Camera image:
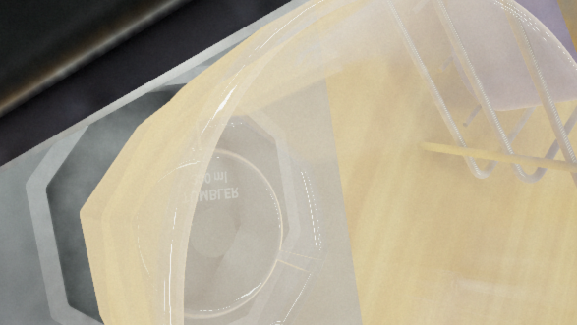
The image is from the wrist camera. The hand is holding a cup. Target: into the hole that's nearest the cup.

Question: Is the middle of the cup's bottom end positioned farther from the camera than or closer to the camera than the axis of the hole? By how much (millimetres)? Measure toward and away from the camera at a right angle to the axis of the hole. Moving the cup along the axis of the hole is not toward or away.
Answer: Farther, 3.6 mm

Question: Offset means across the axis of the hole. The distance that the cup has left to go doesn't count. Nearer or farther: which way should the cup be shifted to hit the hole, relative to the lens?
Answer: Nearer
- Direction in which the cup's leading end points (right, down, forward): [-0.50, 0.06, 0.86]

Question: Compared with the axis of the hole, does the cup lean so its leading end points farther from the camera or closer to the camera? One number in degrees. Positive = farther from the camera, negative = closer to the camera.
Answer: 9.1

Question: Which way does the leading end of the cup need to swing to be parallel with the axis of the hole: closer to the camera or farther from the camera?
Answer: Closer
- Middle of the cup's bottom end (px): (207, 232)
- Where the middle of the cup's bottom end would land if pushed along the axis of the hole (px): (193, 230)
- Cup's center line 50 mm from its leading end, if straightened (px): (337, 251)
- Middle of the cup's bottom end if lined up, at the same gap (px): (198, 213)
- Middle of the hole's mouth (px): (184, 211)
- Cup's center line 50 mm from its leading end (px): (305, 248)
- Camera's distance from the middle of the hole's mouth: 16.5 cm
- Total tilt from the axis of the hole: 9.1°
